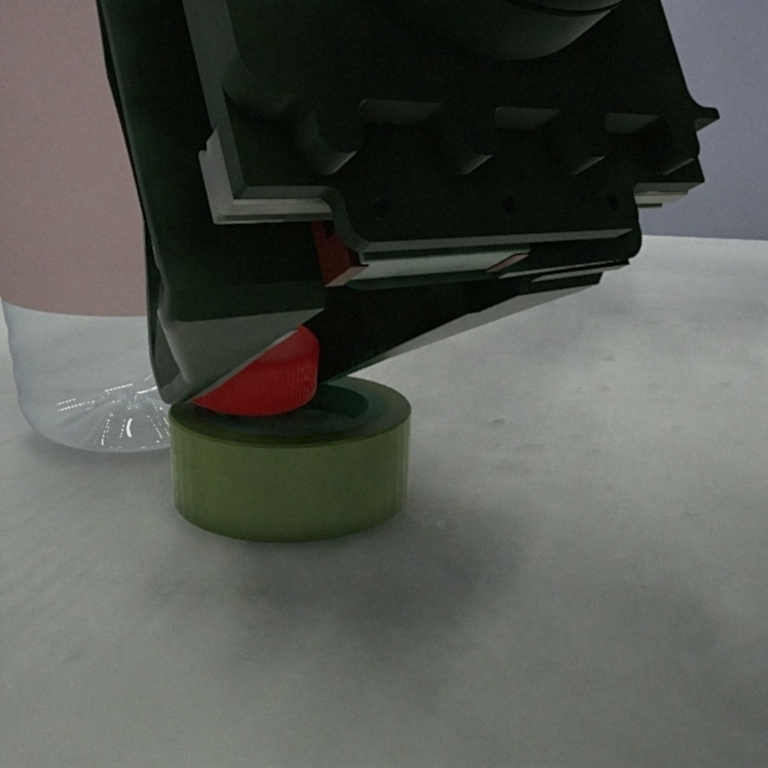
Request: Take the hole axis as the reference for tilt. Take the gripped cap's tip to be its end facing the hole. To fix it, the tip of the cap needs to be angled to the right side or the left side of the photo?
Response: It needs to be angled to the right side.
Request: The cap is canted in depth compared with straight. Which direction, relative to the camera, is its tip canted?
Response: Away from the camera
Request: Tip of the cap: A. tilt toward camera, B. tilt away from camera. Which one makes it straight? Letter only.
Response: A
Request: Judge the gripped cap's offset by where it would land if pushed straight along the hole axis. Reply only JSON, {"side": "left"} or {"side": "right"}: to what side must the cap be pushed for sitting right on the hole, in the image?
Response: {"side": "right"}
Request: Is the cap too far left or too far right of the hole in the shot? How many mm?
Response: Left, 10.0 mm
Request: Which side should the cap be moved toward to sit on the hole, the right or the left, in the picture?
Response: right
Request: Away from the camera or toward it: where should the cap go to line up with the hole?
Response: Toward it
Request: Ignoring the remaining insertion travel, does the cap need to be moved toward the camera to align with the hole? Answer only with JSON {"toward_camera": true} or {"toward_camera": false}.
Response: {"toward_camera": true}
